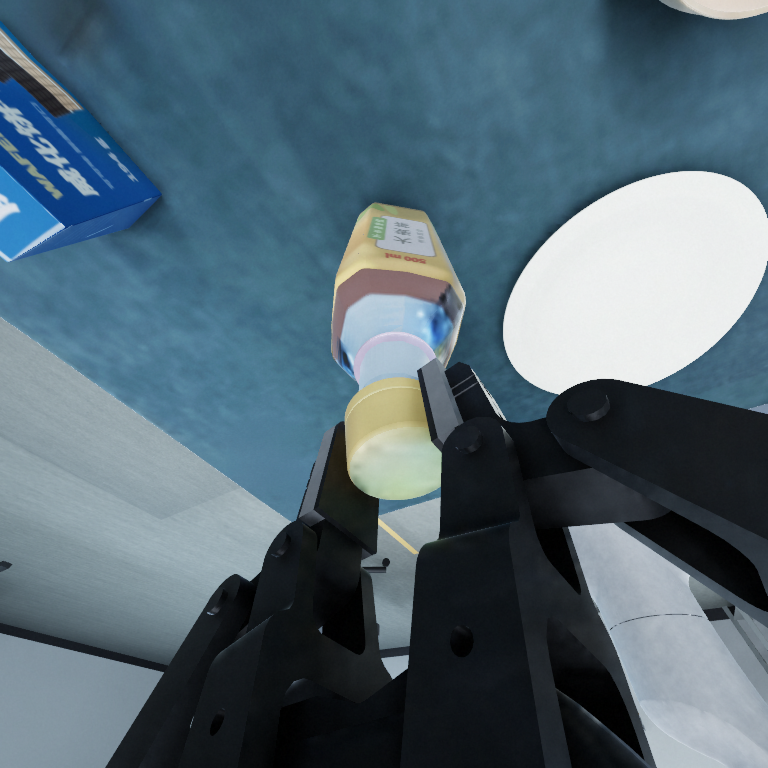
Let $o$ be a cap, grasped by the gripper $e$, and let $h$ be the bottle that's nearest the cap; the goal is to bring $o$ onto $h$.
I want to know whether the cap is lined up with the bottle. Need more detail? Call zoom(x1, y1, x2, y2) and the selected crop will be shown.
zoom(320, 330, 490, 500)
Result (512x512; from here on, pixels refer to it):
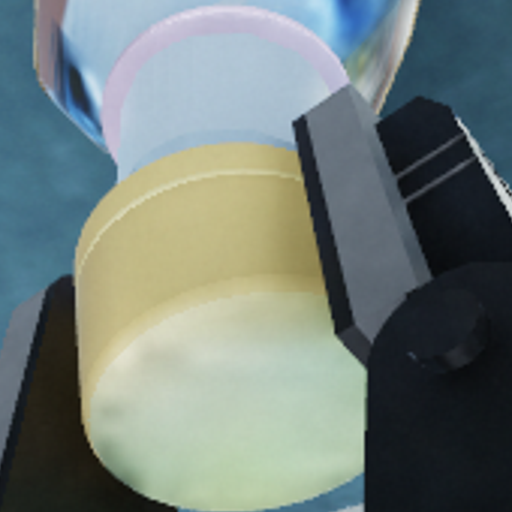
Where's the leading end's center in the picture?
[223, 261]
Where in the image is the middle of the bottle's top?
[228, 219]
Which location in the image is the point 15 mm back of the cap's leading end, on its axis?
[243, 366]
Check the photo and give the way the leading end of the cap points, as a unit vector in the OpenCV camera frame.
[-0.10, -0.59, 0.80]
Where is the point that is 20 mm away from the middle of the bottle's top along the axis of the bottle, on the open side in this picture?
[228, 350]
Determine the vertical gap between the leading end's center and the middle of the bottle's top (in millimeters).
9.9 mm
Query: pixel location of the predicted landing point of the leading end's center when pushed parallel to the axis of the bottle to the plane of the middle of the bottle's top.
[224, 202]
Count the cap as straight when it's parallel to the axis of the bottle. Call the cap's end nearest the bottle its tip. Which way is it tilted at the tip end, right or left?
left
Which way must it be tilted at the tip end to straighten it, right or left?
right
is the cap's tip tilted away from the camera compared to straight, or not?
yes
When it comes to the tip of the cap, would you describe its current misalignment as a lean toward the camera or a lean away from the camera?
Away
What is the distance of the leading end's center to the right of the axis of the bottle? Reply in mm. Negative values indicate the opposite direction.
-0.6
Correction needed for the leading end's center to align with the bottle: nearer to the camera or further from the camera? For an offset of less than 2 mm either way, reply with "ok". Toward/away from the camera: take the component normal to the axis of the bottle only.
Further
